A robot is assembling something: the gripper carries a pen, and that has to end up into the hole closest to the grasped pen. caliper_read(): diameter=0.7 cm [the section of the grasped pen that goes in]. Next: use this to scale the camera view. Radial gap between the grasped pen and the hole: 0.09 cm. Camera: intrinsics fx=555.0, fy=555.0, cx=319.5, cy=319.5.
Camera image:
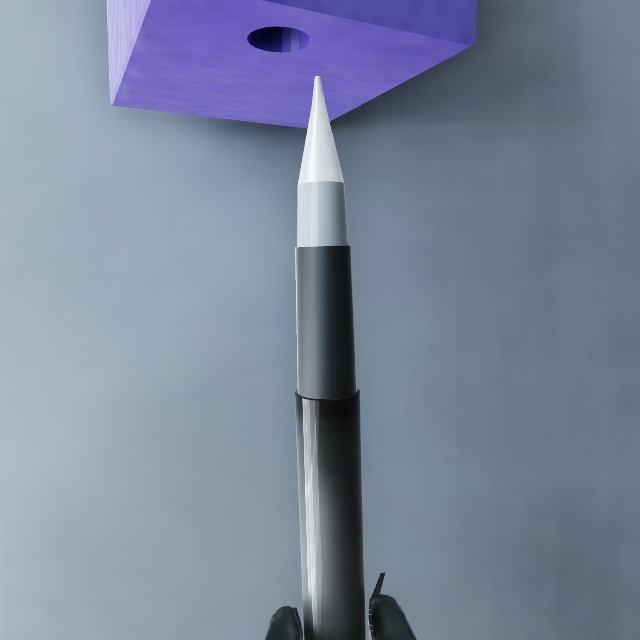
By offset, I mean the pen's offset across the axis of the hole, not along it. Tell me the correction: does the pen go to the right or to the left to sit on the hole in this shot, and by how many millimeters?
To the left, 5 millimeters
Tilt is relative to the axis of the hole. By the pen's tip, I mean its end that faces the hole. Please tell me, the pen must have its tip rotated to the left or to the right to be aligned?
To the right.
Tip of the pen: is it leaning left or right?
Left.
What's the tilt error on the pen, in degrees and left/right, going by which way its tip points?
2° left
